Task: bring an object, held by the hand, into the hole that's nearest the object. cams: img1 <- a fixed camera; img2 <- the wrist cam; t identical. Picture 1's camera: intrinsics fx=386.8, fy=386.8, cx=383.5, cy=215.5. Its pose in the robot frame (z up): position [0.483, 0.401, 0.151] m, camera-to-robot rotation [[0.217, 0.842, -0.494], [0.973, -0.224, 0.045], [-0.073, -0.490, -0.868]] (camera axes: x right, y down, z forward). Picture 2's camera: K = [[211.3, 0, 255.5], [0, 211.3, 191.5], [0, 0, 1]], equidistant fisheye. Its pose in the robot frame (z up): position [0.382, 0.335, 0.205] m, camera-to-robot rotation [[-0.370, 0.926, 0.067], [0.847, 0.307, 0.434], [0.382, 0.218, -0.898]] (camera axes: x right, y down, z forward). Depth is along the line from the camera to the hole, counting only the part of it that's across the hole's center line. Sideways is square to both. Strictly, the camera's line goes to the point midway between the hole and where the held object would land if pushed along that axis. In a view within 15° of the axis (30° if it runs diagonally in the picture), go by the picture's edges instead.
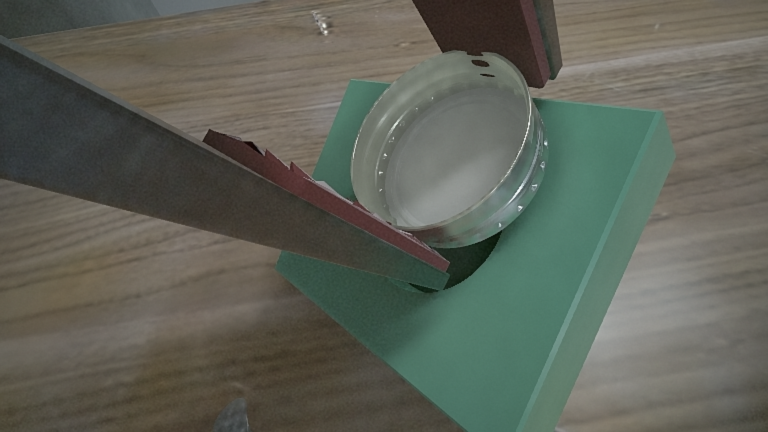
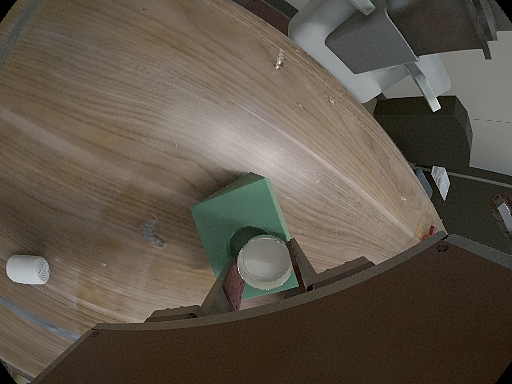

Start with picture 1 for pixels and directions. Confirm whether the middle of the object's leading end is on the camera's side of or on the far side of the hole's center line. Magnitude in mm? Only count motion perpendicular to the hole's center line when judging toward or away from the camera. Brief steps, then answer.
Picture 1: leading end at (458, 165), hole at (427, 207)
Picture 2: leading end at (265, 259), hole at (250, 252)
Let g be the gap along the axis, d the offset away from picture 1's camera, and s the offset downward in picture 1
s ≈ -11.7 mm
In picture 1 it looks -2.5 mm out along the axis: 0.61 g + 0.78 d + 0.08 s = -2.5
In picture 2 it looks -3.3 mm out along the axis: 0.37 g - 0.57 d + 0.73 s = -3.3
Solving: g = 5.0 mm, d = -5.9 mm
So: 5.9 mm to the camera's side

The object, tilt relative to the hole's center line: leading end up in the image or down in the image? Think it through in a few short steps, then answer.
Leading end at (458, 165)
10 mm back along its center line: (436, 143)
If it were straight, that would be at (433, 149)
The difference has a component of 6.8 px up in the image
At about 5.1 px/mm, that's 6.8 / 5.1 = 1.3 mm
Its back end leans asin(1.3 / 10) = 7° that way, so its leading end points down in the image
So: Down

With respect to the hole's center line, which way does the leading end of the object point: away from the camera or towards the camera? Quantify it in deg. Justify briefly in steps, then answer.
Leading end at (458, 165)
10 mm back along its center line: (436, 143)
If it were straight, that would be at (433, 149)
The difference has a component of 0.3 px towards the camera
At about 3.79 px/mm, that's 0.3 / 3.79 = 0.1 mm
Its back end leans asin(0.1 / 10) = 1° that way, so its leading end points away from the camera
So: 1° away

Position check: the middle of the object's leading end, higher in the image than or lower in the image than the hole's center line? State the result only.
Higher
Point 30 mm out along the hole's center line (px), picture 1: (336, 167)
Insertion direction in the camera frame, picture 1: [0.65, 0.23, 0.73]
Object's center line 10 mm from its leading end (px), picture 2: (265, 263)
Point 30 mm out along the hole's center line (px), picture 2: (239, 264)
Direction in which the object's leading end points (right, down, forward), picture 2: [0.09, 0.02, 1.00]
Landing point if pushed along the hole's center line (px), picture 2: (266, 257)
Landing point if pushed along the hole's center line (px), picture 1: (469, 173)

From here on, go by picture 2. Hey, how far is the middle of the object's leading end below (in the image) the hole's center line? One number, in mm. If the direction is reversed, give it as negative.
3.3

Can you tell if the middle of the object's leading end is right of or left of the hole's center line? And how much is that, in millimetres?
12.7 mm right

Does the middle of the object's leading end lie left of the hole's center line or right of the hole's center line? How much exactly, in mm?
12.7 mm right
